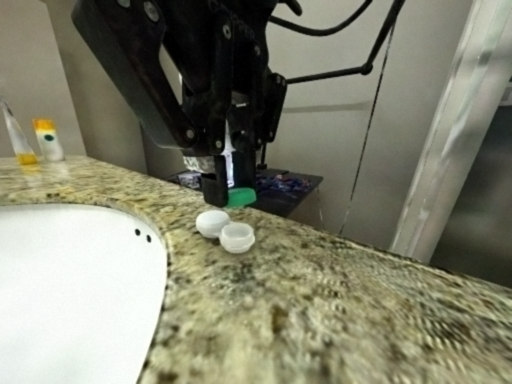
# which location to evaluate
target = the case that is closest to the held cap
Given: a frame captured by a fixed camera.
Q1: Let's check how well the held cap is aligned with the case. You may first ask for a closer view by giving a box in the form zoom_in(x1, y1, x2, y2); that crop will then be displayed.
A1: zoom_in(190, 170, 290, 270)
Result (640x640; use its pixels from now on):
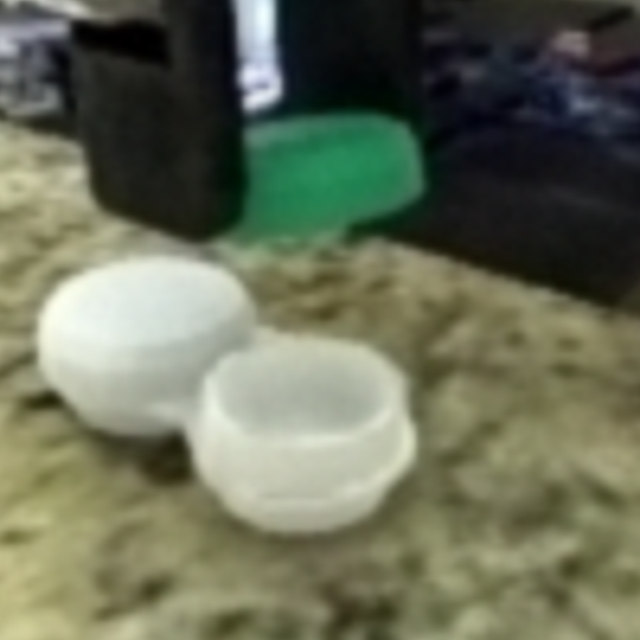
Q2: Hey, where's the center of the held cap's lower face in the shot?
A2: (302, 207)
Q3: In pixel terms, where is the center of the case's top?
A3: (304, 384)
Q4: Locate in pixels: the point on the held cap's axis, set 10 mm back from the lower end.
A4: (289, 131)
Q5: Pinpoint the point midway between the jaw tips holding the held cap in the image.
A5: (272, 184)
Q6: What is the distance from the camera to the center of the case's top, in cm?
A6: 14.4 cm
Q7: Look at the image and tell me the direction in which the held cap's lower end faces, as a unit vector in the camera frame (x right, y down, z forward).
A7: [0.14, 0.98, 0.15]
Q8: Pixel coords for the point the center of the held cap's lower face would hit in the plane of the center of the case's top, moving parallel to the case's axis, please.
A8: (301, 373)
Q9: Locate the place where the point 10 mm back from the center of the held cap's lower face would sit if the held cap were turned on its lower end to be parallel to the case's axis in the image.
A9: (302, 133)
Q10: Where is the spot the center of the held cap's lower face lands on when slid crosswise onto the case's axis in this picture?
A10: (306, 216)
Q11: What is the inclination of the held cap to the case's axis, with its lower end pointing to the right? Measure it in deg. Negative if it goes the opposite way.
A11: +10
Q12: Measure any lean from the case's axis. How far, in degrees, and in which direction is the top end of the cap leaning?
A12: 10° to the left
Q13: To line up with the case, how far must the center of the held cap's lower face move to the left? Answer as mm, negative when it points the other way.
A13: -0.5
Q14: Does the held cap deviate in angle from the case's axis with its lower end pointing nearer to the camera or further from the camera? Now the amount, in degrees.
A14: 10 degrees nearer
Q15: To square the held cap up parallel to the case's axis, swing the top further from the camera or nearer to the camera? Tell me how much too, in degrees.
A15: 10 degrees nearer
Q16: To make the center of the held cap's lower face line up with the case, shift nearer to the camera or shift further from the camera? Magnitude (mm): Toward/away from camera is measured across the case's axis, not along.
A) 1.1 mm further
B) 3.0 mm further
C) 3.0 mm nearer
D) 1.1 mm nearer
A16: C
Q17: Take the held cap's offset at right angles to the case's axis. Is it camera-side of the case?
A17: No.
